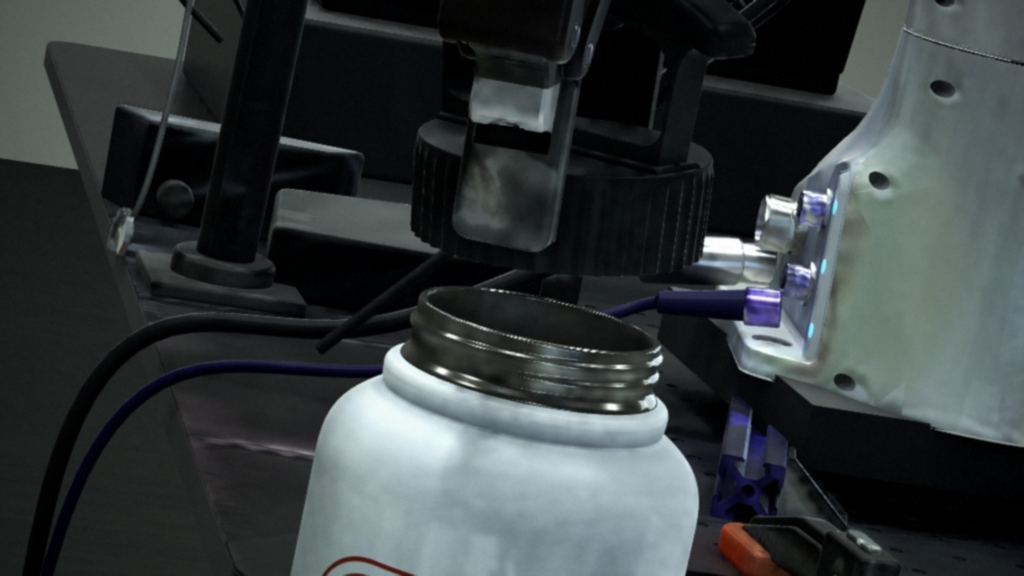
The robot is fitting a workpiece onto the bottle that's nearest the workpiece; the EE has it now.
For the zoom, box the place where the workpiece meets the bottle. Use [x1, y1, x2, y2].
[300, 30, 800, 530]
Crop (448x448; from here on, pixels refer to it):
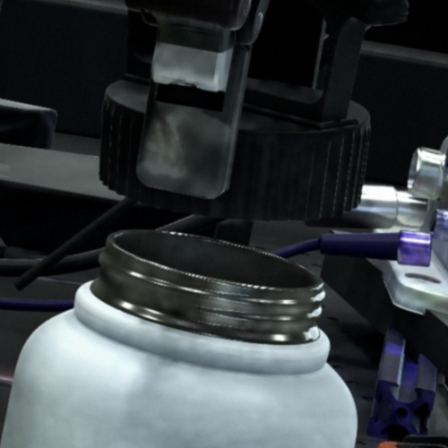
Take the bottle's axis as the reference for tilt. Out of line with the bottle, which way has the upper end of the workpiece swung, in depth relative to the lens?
Toward the lens
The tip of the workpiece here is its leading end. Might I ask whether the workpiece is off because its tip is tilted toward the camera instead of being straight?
No
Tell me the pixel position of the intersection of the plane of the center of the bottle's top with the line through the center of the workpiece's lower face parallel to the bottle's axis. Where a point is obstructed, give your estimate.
(215, 254)
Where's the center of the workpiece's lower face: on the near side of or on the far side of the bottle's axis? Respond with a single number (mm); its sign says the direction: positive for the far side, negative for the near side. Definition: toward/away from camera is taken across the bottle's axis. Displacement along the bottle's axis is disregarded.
4
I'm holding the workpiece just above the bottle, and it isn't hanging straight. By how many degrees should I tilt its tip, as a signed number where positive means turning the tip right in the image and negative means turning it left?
-6°
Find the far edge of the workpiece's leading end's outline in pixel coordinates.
(235, 160)
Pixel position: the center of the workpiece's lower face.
(229, 188)
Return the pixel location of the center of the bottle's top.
(216, 258)
